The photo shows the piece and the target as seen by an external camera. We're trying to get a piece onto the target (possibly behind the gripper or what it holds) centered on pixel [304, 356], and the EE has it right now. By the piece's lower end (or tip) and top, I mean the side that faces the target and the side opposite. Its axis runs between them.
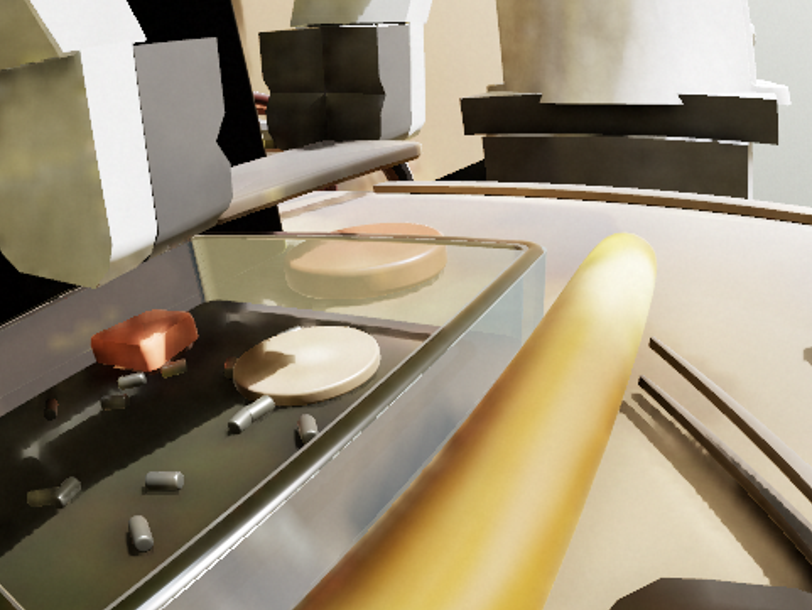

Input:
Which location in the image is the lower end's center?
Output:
(287, 182)
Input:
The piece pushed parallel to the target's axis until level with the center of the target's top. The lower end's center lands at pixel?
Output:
(324, 374)
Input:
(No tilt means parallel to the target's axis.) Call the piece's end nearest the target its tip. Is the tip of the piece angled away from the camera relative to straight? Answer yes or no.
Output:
yes
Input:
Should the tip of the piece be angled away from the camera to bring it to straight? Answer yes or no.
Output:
no
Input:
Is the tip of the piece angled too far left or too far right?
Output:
Too far left
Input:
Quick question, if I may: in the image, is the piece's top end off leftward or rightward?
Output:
It is off 2° rightward.
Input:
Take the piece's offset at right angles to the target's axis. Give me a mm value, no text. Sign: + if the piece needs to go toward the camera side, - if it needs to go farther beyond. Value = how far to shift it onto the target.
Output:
-6.5
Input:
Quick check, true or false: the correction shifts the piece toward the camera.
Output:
False
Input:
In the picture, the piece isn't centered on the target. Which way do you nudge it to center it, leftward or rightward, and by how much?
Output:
Leftward, 2.1 mm
